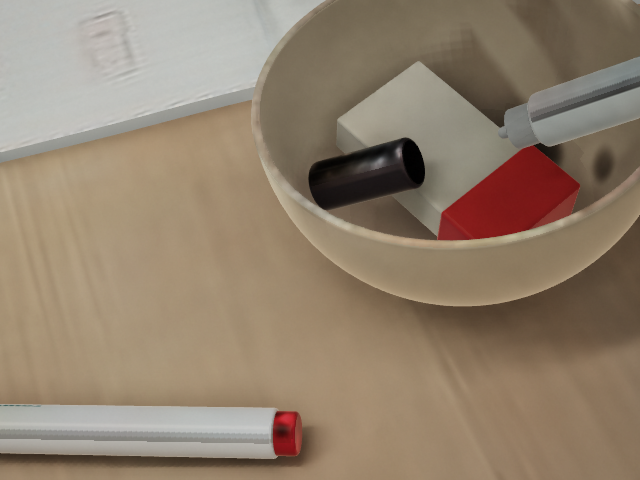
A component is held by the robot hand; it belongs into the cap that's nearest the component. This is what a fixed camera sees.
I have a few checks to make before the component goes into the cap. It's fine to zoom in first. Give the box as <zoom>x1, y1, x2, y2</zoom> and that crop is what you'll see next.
<zoom>340, 20, 640, 320</zoom>
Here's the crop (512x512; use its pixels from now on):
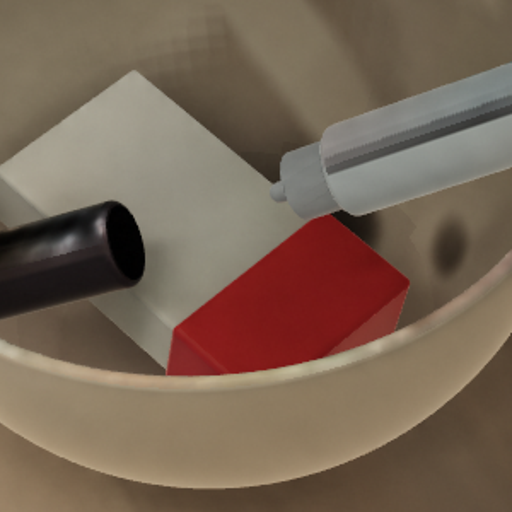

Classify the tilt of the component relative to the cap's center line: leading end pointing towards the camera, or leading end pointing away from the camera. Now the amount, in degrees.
7 deg away

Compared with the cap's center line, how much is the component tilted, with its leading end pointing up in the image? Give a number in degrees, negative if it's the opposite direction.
-3

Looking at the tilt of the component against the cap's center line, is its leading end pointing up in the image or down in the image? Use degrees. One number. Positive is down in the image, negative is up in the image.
+3

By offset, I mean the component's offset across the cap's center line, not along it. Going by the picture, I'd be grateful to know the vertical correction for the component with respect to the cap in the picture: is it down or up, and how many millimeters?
Down, 1 mm

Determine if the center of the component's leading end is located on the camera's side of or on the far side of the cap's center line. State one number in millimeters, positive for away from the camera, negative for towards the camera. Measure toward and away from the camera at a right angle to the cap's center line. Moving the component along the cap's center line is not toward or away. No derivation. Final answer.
+4

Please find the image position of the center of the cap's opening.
x=126, y=242

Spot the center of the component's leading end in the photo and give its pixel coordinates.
x=271, y=195

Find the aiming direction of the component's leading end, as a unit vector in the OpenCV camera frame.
[-0.77, 0.24, 0.59]

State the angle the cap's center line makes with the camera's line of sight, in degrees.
66

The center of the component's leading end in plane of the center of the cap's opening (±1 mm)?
No

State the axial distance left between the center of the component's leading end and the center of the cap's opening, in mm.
25

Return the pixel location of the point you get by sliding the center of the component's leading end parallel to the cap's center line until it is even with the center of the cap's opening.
x=134, y=231
